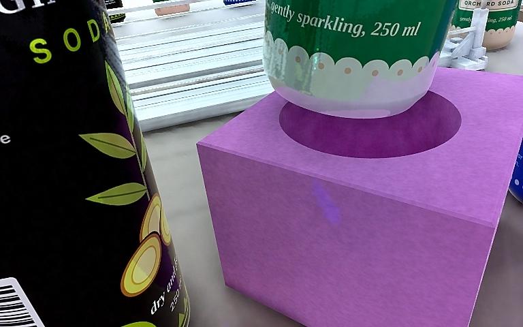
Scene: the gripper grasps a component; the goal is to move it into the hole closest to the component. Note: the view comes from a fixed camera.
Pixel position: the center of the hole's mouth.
[365, 112]
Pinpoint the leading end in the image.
[341, 85]
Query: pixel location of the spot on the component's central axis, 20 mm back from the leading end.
[352, 22]
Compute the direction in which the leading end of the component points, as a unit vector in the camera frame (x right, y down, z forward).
[-0.06, 0.82, 0.57]
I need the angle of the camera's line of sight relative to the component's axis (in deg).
67.2°
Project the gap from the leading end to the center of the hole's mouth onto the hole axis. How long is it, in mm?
7 mm
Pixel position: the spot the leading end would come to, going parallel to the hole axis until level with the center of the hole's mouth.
[341, 104]
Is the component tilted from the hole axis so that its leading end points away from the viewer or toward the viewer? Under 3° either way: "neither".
neither
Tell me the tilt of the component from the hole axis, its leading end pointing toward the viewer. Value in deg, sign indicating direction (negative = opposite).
-1.1
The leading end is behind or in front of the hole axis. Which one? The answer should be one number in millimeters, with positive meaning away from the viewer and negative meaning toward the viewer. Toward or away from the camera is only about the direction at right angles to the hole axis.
6
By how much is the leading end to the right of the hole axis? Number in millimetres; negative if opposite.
-8
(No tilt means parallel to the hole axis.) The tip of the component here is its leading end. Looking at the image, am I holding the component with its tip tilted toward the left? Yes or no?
Yes
